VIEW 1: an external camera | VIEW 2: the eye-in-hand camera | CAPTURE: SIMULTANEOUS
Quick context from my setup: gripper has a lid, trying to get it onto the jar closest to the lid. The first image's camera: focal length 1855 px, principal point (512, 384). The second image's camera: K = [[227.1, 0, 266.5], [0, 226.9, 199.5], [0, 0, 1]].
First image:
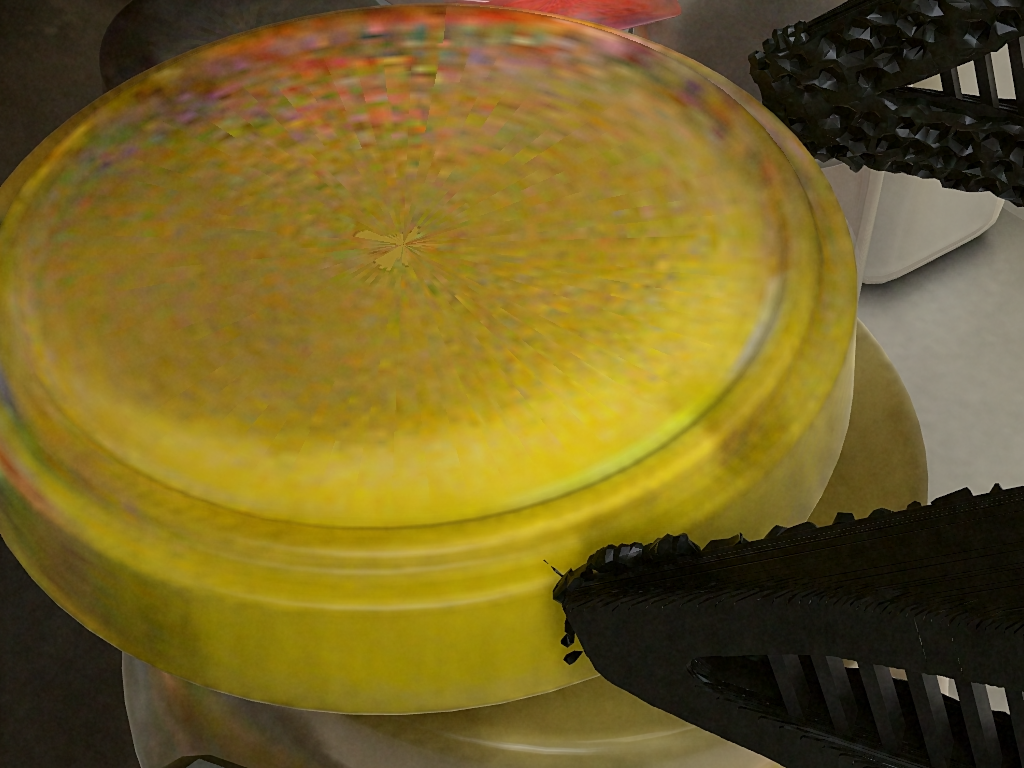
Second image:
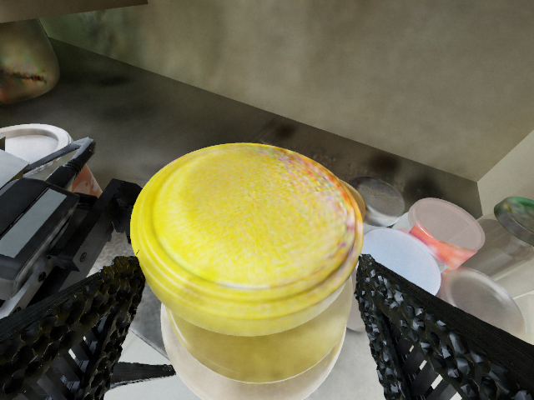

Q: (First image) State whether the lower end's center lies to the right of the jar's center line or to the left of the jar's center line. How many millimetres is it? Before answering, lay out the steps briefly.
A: Lower end at (413, 356), jar at (541, 428)
Gap along the axis ≈ 14.3 mm
Pushed straight on, it lands at (414, 426)
Its miss has a component of 127.2 px to the left
Scale that way ≈ 7.05 px/mm
Offset = 127.2 / 7.05 = 18.0 mm
Answer: 18.0 mm left
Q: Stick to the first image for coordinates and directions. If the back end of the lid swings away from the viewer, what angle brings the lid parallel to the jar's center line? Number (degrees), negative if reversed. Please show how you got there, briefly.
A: Lower end at (413, 356)
20 mm back along its center line: (402, 244)
If it were straight, that would be at (411, 247)
The difference has a component of 3.5 px away from the viewer
At about 5.29 px/mm, that's 3.5 / 5.29 = 0.7 mm
Its back end leans asin(0.7 / 20) = 2° that way, so its lower end points toward the viewer
Answer: -2
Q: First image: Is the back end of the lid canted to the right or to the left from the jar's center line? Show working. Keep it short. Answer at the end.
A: Lower end at (413, 356)
20 mm back along its center line: (402, 244)
If it were straight, that would be at (411, 247)
The difference has a component of 8.9 px to the left
At about 7.79 px/mm, that's 8.9 / 7.79 = 1.1 mm
Its back end leans asin(1.1 / 20) = 3° that way, so its lower end points to the right
Answer: Left
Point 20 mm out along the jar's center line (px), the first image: (547, 329)
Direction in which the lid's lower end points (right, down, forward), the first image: [0.03, 0.71, 0.71]
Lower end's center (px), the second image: (251, 222)
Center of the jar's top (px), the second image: (259, 261)
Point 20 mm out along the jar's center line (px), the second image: (261, 243)
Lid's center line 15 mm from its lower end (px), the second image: (252, 205)
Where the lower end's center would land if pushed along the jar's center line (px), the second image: (250, 236)
